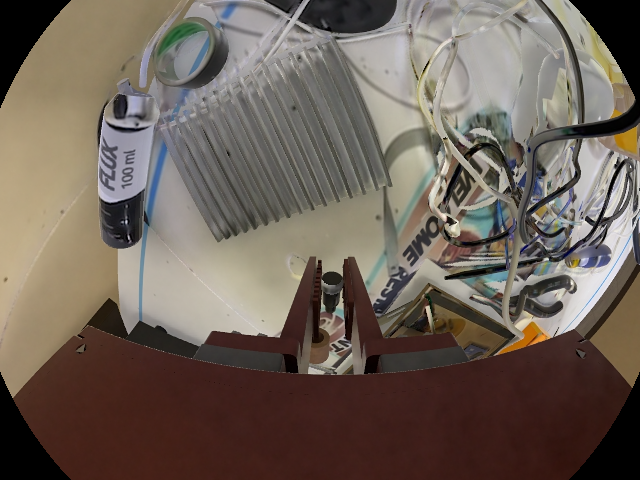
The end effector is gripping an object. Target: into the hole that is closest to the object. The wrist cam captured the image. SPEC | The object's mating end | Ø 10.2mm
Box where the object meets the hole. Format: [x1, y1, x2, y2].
[240, 230, 390, 380]
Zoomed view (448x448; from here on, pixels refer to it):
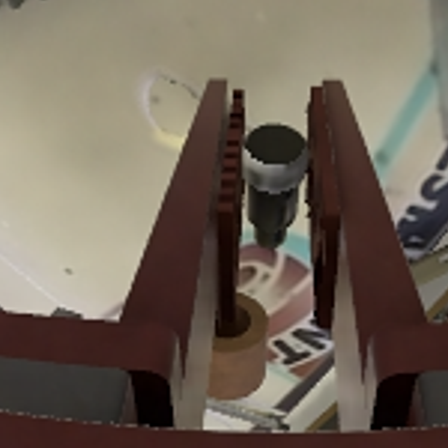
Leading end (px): (270, 236)
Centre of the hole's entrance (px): (227, 320)
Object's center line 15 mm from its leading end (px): (272, 189)
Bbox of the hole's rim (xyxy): [203, 303, 251, 338]
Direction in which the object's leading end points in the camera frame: [0.00, 0.80, 0.60]
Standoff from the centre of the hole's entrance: 41.4 mm
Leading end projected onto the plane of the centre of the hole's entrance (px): (263, 355)
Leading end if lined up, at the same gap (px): (226, 200)

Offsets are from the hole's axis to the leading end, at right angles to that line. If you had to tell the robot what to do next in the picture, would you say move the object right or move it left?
I'd say move it left.

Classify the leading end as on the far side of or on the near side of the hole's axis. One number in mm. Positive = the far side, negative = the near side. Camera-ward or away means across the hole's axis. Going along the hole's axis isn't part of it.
-11.3

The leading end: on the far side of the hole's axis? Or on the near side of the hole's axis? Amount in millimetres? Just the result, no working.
11.3 mm to the near side

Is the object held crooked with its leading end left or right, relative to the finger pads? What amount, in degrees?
2 degrees left

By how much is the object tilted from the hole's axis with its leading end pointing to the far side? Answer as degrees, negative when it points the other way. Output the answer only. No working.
10

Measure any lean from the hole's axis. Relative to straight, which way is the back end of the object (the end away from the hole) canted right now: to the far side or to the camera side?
Camera side

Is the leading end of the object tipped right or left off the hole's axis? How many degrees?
0 degrees

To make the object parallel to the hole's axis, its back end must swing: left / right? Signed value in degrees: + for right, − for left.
0
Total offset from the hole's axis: 14.7 mm
